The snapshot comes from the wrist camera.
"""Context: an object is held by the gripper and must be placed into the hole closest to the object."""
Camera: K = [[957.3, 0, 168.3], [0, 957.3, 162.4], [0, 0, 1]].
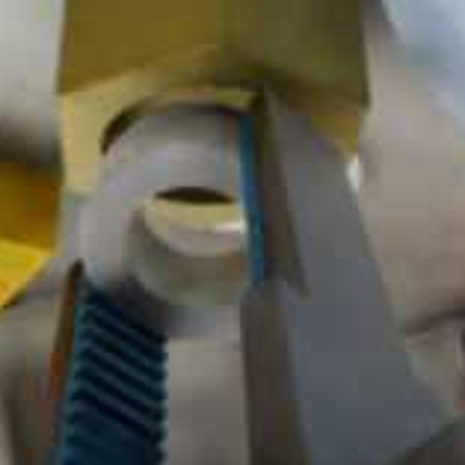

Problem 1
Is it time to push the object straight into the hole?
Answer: No. Swing the object's rear end 5 degrees right and 31 degrees away from the camera, pivoting on its leading end. Move the object 1 mm right. Then guide it straight in.
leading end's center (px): (204, 200)
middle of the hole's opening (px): (207, 151)
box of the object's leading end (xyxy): [98, 101, 313, 290]
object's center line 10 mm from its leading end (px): (198, 230)
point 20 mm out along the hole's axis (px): (207, 254)
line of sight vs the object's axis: 30 degrees
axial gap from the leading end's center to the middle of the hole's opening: 10 mm
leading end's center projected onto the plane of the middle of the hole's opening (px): (204, 152)
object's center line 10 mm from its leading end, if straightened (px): (204, 253)
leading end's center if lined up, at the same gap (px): (207, 199)
